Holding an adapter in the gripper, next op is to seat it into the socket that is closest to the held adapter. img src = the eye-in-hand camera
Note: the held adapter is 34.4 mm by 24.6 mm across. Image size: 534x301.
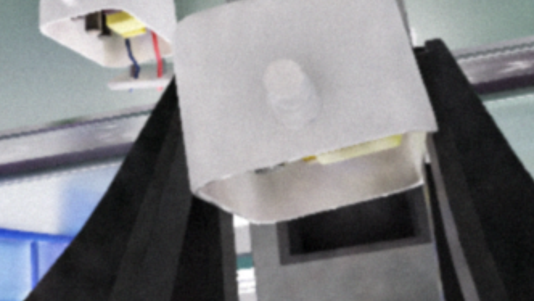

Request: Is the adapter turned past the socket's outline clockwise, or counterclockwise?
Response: counterclockwise
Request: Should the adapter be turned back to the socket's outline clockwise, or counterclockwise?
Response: clockwise
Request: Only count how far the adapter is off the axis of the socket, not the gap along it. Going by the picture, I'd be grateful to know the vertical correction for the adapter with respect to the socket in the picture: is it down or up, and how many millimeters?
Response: Down, 2 mm
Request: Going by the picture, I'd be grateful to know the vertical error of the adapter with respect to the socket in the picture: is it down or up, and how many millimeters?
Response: Up, 2 mm
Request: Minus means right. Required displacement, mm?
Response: -1 mm
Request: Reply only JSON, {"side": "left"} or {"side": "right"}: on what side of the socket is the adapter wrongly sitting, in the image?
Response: {"side": "left"}
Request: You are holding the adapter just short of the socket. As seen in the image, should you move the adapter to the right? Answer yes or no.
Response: Yes
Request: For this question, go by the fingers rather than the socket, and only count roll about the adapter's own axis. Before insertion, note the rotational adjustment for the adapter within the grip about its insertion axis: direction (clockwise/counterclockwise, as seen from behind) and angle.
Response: Clockwise, 8°
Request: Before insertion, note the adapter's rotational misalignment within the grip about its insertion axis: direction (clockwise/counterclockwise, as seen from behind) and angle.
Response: Counterclockwise, 8°
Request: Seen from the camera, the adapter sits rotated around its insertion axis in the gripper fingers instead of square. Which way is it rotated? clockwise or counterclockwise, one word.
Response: counterclockwise
